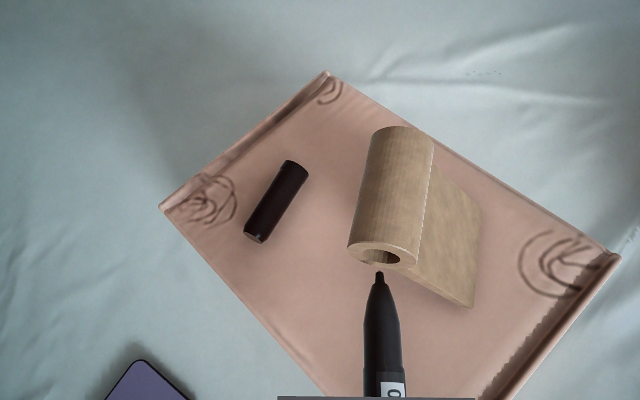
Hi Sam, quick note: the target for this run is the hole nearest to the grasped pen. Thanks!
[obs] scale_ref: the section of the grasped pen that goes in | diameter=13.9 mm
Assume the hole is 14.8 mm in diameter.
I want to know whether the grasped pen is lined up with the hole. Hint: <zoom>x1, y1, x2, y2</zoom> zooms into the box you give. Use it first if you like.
<zoom>260, 170, 490, 400</zoom>
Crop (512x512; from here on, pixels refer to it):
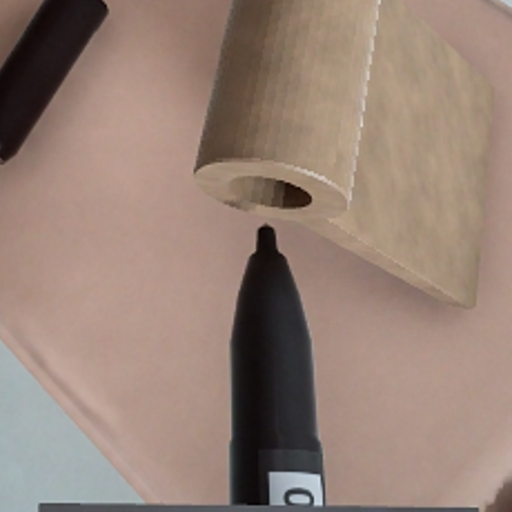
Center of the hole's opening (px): (269, 192)
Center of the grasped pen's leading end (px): (265, 222)
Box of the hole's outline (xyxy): [227, 176, 312, 208]
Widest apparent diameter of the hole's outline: 86 px
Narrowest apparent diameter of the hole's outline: 29 px
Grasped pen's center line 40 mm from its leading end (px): (275, 459)
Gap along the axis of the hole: 3 mm
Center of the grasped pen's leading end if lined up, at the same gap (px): (266, 210)
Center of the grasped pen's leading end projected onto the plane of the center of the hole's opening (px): (268, 205)
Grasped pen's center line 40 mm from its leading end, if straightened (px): (222, 454)
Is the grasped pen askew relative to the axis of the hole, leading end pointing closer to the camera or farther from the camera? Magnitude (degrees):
Farther, 4.2 deg
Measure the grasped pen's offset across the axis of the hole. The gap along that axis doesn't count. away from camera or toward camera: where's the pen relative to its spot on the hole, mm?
away from camera, 7 mm
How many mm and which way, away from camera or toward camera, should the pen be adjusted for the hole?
7 mm toward the camera.
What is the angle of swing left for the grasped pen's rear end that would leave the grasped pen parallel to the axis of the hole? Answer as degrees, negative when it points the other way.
12.0
